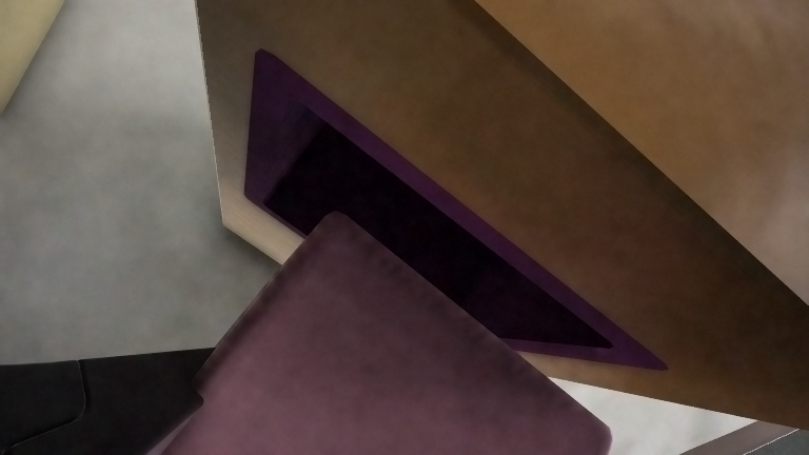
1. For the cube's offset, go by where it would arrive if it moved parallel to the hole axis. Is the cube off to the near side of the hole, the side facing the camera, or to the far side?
far
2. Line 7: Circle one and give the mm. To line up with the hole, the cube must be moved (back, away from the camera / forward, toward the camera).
Forward, toward the camera, 9 mm
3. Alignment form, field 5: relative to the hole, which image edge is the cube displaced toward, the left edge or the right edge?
Right edge
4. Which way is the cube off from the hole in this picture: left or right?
right
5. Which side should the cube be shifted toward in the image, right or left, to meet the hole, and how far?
Left, 11 mm
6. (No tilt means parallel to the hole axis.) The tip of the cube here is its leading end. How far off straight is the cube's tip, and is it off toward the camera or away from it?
7°, away from the camera
